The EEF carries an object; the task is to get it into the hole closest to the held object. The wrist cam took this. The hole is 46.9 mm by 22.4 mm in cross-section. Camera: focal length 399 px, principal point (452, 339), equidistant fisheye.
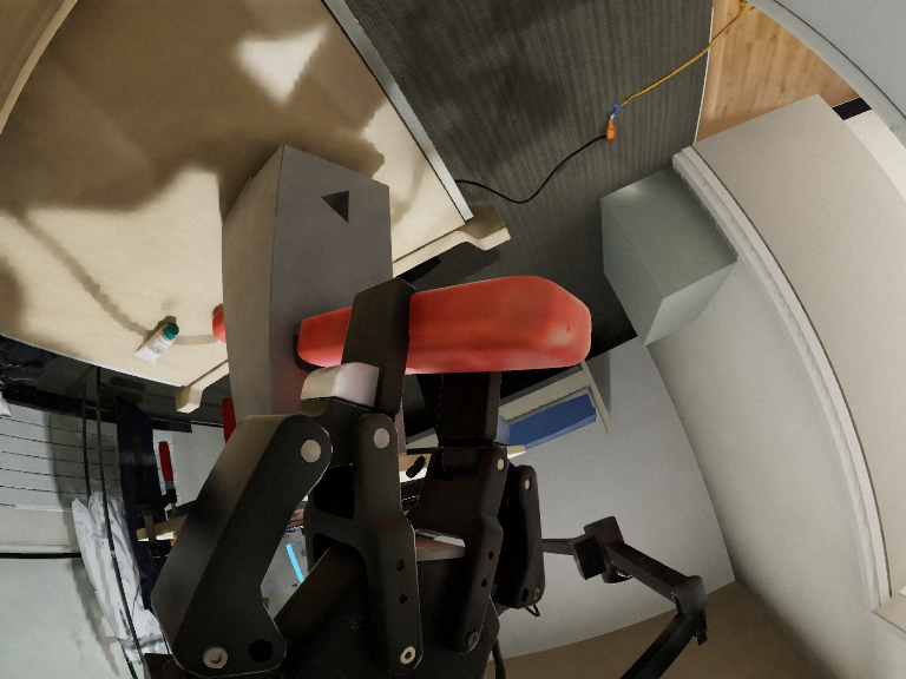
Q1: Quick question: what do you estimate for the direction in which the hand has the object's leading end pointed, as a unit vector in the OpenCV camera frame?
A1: [-0.73, 0.08, 0.68]
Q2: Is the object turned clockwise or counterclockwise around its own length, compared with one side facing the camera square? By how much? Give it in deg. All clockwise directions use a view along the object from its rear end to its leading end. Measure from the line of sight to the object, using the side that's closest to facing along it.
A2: clockwise, 17°
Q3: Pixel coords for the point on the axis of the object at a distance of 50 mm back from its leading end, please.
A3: (422, 338)
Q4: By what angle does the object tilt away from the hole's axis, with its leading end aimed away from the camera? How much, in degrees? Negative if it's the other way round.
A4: 5
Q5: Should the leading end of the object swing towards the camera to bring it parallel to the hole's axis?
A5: yes
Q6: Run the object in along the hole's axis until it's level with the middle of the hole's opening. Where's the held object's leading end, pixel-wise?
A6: (340, 348)
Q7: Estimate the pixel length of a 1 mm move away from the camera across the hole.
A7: 1.9
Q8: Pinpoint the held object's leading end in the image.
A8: (343, 347)
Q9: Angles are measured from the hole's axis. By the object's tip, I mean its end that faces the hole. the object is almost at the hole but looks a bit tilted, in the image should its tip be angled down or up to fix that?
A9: its tip should be angled down.
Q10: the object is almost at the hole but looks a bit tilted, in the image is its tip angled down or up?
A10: its tip is angled up.
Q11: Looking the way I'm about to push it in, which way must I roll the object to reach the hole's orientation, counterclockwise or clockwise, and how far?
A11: Counterclockwise, 8°.
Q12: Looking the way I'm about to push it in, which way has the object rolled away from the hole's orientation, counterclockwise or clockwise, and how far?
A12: Clockwise, 8°.
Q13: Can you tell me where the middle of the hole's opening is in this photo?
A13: (340, 348)
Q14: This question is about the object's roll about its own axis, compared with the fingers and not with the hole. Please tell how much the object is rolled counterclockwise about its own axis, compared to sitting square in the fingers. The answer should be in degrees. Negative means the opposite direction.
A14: 7
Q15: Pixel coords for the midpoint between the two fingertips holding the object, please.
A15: (434, 314)
